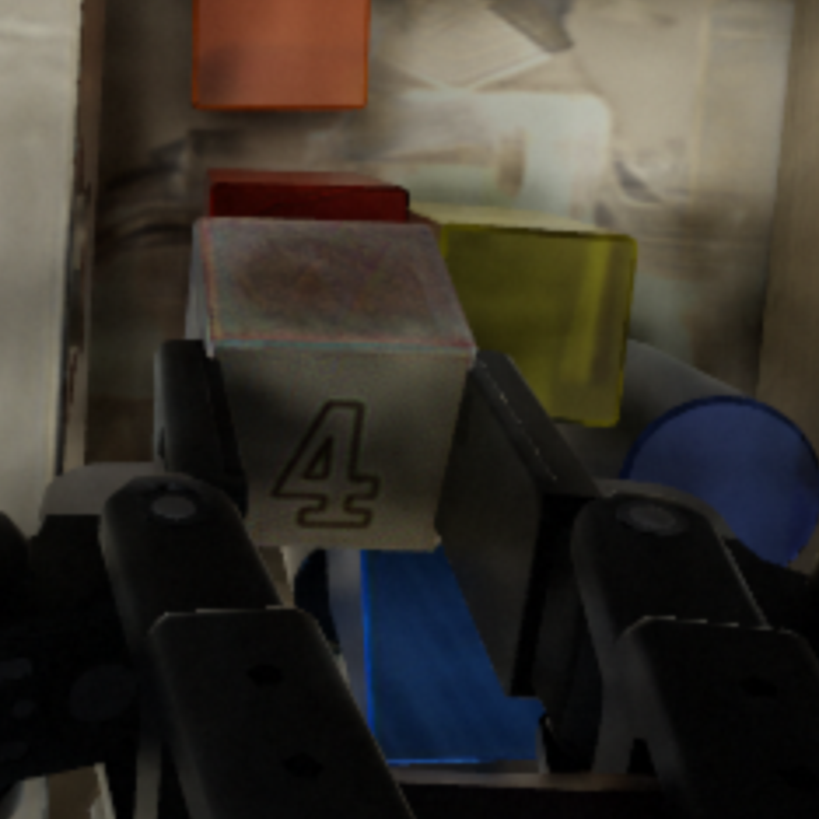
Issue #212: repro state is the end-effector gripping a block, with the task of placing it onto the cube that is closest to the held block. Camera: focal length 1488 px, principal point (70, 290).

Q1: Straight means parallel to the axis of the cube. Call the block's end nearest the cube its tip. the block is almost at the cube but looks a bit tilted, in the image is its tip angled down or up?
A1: its tip is angled up.
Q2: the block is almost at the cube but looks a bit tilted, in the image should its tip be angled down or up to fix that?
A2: its tip should be angled down.
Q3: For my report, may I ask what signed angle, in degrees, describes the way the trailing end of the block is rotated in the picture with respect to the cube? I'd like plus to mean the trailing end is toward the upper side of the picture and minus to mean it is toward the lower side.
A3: -26°
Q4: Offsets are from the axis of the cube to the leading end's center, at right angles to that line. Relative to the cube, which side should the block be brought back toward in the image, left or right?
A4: Right
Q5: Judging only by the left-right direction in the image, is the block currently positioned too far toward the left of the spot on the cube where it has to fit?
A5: Yes
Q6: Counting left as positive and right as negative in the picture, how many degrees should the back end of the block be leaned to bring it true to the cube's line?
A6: 3°
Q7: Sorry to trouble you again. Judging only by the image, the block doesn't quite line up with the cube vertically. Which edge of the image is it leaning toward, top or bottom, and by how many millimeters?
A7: Bottom, 1.3 mm
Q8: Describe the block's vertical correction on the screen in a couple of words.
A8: Move it up
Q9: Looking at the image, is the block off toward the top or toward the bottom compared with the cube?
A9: It's off toward the bottom of the image.
